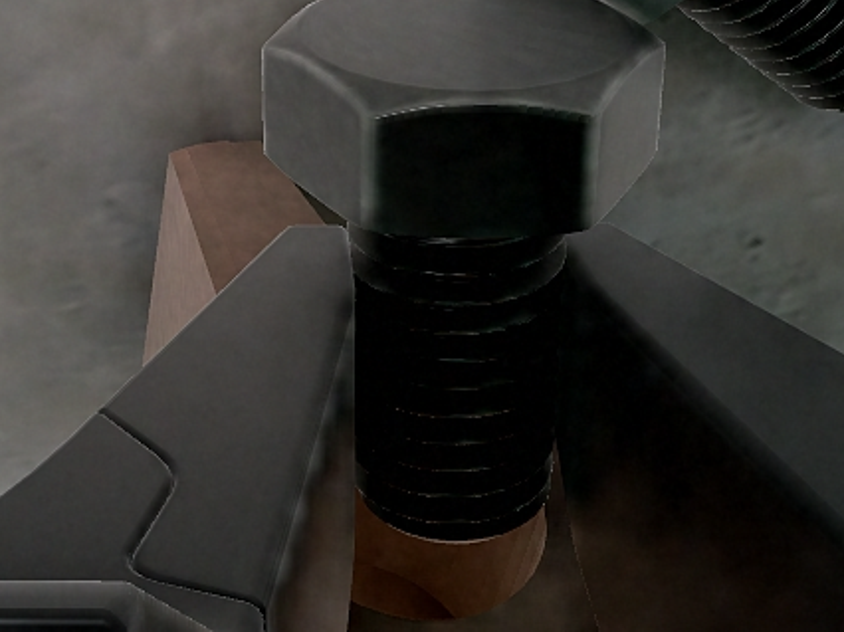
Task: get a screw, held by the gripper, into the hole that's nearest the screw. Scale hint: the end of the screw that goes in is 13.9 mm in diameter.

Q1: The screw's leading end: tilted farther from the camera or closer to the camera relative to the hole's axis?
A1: Closer

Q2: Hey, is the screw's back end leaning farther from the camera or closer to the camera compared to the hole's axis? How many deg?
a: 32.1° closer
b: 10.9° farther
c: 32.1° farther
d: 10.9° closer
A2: b

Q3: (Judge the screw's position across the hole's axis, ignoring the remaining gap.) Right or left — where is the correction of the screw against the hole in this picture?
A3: Left

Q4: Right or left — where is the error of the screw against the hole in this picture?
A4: Right

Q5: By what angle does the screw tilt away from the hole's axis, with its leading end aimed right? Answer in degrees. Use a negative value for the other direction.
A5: 12.0

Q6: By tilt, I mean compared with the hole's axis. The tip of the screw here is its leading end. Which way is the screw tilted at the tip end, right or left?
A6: Right

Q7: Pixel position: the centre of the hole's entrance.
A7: x=406, y=498

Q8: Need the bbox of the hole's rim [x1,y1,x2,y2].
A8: [268, 391, 546, 620]

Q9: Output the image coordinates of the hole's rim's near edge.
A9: x=371, y=609

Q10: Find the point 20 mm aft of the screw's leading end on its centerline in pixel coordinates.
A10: x=460, y=229

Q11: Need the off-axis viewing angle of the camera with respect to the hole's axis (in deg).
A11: 40.9

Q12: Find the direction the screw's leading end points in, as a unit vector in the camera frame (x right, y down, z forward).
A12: [0.03, 0.93, 0.37]

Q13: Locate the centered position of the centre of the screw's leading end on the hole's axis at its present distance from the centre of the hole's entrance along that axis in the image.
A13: x=411, y=480

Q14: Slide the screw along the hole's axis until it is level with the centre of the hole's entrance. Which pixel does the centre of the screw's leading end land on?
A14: x=445, y=506
